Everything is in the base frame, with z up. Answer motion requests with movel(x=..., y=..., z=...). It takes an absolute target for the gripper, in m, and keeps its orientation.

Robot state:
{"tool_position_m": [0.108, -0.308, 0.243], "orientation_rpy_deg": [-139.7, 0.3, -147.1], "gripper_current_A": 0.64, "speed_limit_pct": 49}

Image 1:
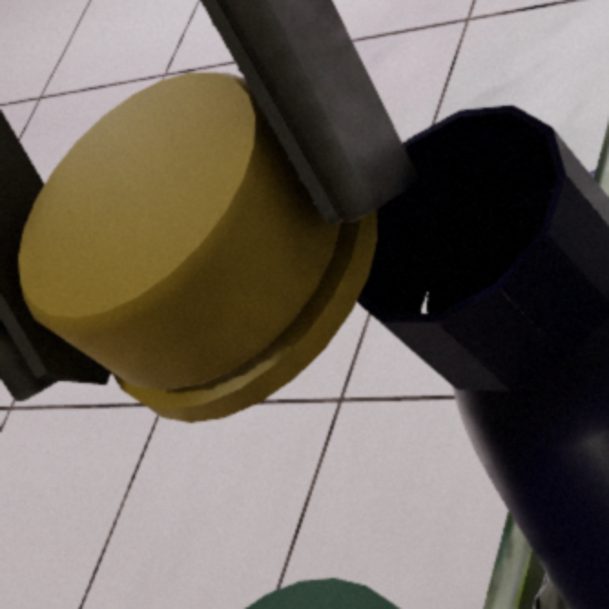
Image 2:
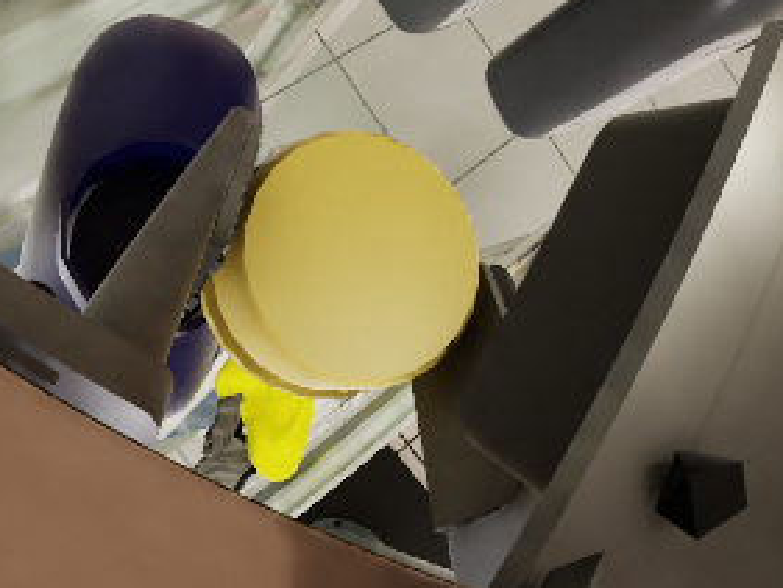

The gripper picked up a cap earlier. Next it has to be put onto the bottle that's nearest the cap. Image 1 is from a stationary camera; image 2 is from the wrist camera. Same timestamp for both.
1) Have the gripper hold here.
movel(x=0.108, y=-0.308, z=0.243)
